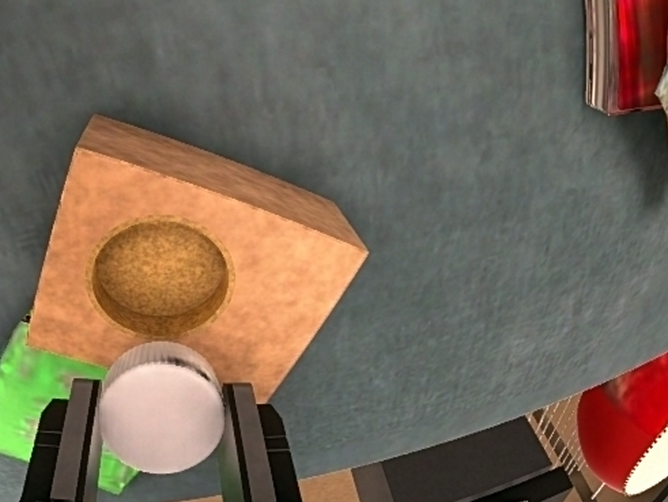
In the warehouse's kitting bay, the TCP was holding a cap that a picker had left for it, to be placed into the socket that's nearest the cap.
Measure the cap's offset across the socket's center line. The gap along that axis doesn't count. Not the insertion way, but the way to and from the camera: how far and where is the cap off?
23 mm too far from the camera

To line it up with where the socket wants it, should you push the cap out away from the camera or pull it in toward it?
Pull in

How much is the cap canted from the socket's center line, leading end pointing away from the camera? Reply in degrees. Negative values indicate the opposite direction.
21

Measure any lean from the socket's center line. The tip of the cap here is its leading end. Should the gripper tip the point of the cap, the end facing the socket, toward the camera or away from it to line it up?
Toward the camera

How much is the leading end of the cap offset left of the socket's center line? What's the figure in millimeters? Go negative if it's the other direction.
0

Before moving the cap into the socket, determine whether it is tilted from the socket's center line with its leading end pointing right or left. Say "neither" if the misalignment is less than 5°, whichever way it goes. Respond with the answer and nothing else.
neither
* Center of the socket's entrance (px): [160, 282]
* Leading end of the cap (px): [161, 394]
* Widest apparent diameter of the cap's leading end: 116 px
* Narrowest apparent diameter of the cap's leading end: 104 px
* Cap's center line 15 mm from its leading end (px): [161, 421]
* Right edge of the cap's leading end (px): [219, 393]
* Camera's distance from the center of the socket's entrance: 13.0 cm
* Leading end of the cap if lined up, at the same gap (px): [159, 327]
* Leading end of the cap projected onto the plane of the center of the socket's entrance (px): [161, 347]
